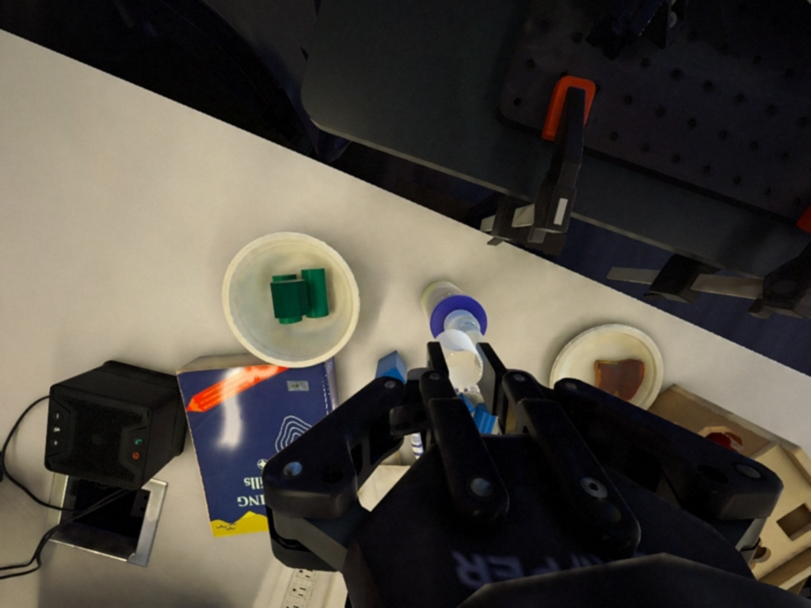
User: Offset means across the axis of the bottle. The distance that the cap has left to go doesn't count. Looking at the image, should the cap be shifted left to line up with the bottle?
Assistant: No
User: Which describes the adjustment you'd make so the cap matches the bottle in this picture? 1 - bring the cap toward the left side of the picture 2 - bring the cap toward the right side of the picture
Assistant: 2
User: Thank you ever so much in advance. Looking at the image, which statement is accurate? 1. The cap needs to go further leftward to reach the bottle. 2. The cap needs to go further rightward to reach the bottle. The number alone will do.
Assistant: 2
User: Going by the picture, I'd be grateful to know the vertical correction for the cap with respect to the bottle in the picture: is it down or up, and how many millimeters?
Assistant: Down, 7 mm
